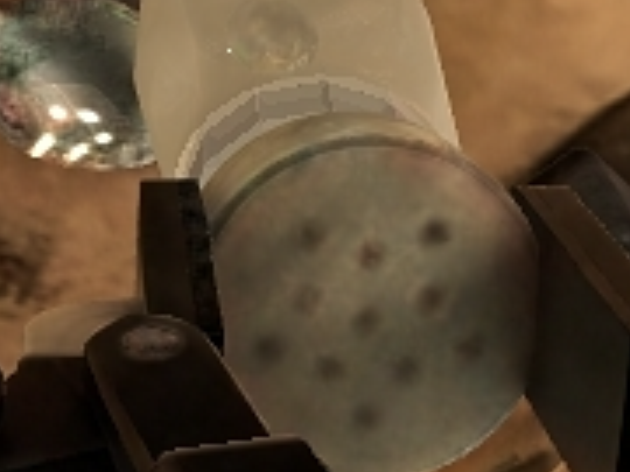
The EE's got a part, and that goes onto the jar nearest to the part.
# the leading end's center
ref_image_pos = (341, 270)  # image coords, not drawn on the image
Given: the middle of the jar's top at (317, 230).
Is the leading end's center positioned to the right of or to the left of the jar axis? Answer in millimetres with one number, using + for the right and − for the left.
+2.1
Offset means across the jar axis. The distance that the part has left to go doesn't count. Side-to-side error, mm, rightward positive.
2.1 mm
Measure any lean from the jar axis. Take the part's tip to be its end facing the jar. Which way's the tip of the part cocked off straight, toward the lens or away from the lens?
Away
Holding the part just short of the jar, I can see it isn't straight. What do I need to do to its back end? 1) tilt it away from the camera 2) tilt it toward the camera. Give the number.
1
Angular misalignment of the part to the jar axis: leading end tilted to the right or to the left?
Left
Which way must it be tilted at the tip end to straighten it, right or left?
right
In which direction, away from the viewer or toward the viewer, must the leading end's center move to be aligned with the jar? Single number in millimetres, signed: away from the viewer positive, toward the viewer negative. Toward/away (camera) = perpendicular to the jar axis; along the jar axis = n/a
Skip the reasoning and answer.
+2.5
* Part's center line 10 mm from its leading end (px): (358, 297)
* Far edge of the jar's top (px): (336, 341)
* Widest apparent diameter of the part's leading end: 336 px
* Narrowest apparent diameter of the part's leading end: 318 px
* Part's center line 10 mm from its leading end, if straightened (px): (350, 320)
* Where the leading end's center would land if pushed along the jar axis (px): (331, 211)
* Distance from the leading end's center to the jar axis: 3.3 mm
